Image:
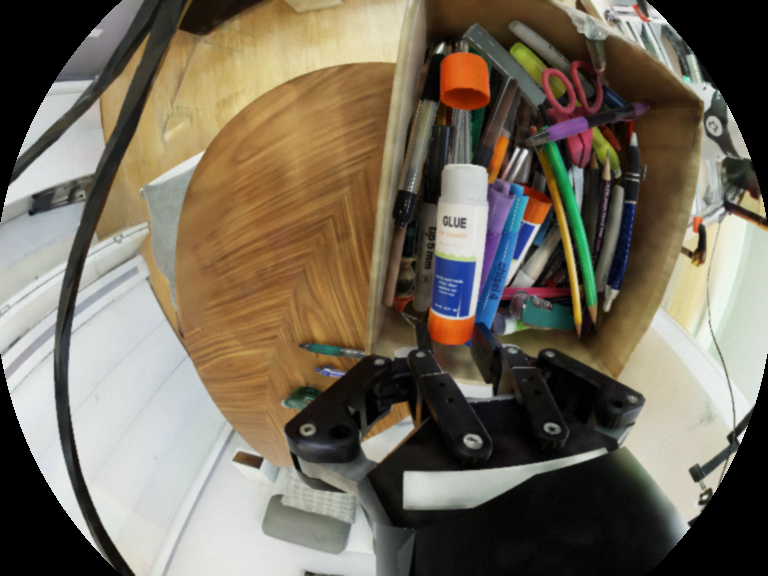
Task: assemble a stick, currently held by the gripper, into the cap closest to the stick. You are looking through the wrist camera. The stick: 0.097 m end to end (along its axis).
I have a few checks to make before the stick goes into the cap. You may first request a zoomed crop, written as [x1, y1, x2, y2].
[300, 60, 610, 370]
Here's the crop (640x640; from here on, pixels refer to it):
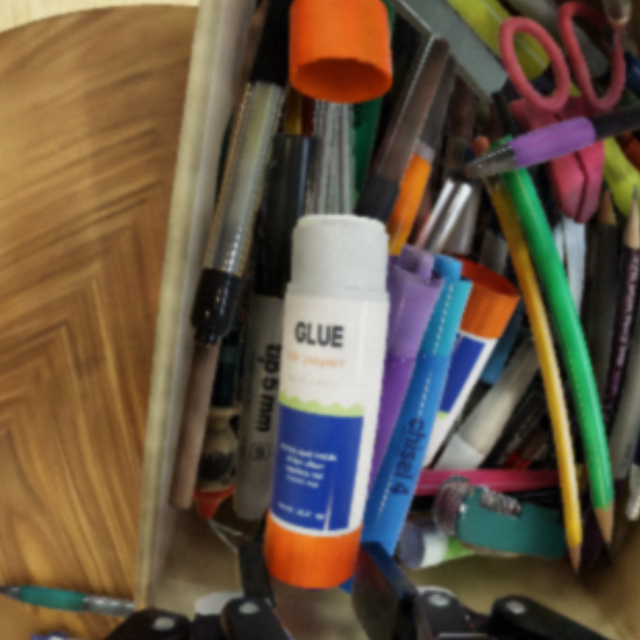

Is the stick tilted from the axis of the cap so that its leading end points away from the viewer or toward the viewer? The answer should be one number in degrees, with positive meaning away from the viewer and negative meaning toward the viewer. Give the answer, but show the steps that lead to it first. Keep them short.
If it were straight, the stick would be seen about 74° from end-on
It's seen about 82° from end-on
Its tail end leans 82 - 74 = 8° away from the viewer, so its leading end points toward the viewer
Final answer: -8

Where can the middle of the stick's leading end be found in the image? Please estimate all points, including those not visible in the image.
(341, 219)

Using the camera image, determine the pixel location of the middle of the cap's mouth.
(340, 81)

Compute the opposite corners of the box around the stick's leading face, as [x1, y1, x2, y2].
[297, 213, 385, 226]

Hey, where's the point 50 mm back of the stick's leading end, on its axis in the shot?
(331, 412)

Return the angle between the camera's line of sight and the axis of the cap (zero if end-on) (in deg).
60°

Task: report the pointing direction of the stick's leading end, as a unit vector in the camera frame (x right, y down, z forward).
[0.01, -0.95, -0.32]

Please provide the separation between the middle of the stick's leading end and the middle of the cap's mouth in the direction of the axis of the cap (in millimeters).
40.8 mm

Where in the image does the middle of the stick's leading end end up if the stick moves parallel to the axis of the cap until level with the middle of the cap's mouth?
(340, 82)

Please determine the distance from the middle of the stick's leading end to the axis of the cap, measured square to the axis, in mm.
0.3 mm
